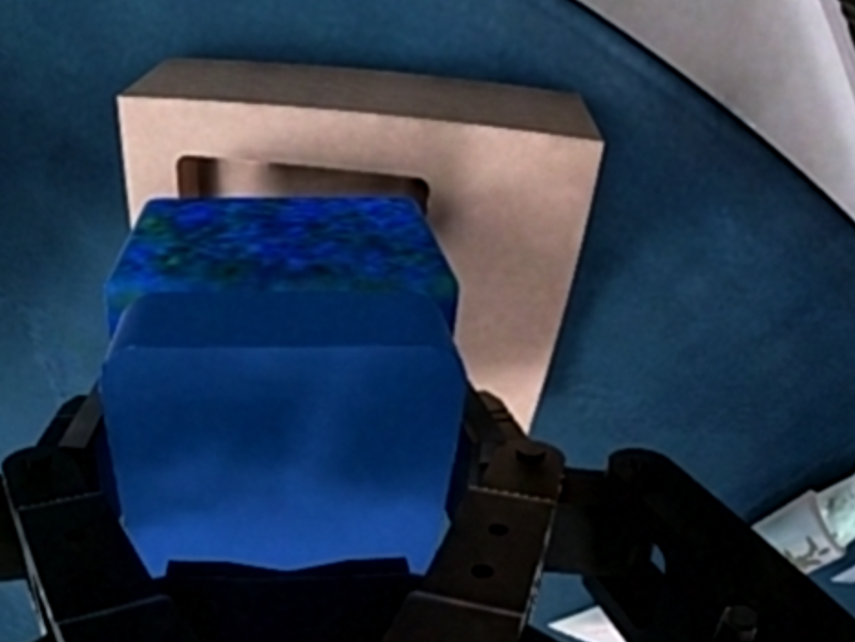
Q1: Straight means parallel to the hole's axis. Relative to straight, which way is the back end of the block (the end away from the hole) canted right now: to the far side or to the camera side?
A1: Camera side

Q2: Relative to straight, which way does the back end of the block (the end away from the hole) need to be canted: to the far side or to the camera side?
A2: Far side

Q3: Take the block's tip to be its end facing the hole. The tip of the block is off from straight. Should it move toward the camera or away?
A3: toward

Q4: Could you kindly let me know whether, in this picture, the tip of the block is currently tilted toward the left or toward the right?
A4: The tip is tilted toward the left.
